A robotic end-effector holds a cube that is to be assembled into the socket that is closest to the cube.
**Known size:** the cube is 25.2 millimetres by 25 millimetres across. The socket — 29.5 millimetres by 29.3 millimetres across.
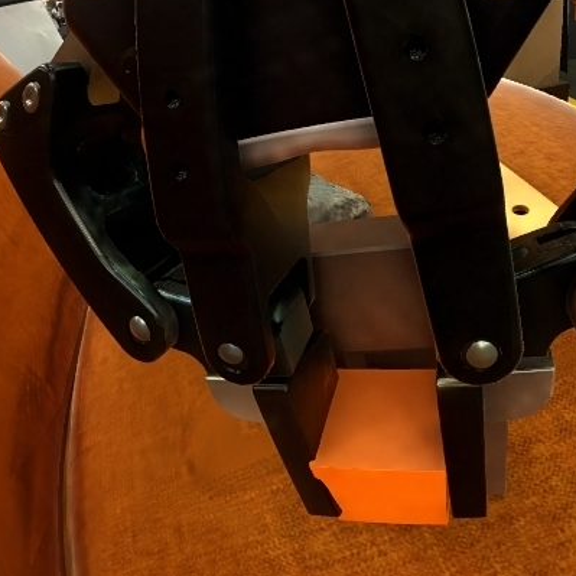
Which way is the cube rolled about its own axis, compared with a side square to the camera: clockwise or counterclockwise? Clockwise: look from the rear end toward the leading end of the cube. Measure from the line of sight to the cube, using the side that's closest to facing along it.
counterclockwise
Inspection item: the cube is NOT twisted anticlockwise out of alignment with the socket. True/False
True
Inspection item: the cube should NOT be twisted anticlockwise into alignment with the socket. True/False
False
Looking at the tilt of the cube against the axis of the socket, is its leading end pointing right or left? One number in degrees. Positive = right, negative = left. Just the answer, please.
-2
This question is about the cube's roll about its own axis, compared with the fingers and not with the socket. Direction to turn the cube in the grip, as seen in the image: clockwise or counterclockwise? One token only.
counterclockwise
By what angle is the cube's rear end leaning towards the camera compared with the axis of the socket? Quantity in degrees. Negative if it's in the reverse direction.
-8
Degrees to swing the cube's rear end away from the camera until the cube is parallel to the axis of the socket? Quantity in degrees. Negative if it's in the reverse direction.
-8
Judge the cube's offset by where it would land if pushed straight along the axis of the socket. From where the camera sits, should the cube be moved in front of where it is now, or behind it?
in front
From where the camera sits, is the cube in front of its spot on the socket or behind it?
behind
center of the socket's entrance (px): [414, 398]
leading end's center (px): [395, 404]
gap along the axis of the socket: 2.1 mm
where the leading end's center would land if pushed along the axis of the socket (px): [396, 399]
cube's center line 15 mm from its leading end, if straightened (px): [387, 451]
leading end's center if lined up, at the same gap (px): [413, 404]
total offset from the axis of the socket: 4.3 mm
